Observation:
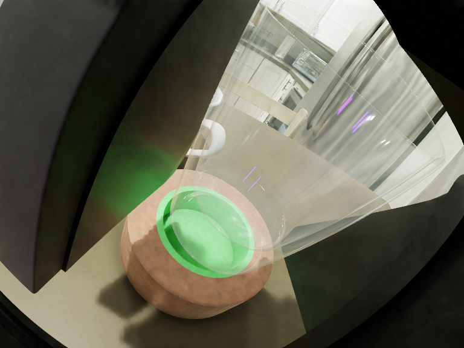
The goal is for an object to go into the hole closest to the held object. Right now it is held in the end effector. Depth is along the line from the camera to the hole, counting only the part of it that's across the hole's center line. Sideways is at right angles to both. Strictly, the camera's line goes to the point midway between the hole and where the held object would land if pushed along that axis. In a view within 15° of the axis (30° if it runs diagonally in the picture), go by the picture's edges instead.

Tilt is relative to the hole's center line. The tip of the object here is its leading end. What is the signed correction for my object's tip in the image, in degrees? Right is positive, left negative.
3°

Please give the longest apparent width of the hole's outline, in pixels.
95 px

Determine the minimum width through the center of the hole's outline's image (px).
71 px

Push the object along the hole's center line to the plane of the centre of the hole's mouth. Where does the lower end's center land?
[196, 252]

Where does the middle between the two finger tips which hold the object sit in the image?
[236, 199]

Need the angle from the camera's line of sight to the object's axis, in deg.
48°

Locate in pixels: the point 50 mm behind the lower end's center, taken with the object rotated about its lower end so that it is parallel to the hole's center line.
[286, 145]

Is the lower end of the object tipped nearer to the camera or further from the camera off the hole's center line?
nearer

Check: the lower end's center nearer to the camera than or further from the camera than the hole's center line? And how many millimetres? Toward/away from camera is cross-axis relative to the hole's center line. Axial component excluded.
nearer, 20.0 mm

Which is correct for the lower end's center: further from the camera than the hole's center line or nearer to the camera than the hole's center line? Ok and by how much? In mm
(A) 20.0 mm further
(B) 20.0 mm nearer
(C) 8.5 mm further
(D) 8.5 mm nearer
B

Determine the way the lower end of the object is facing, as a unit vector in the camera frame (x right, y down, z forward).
[-0.55, 0.67, 0.51]

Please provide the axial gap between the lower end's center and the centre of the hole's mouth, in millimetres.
27.3 mm

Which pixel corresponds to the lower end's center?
[219, 226]

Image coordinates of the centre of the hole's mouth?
[209, 227]

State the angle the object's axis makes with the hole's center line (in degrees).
5°
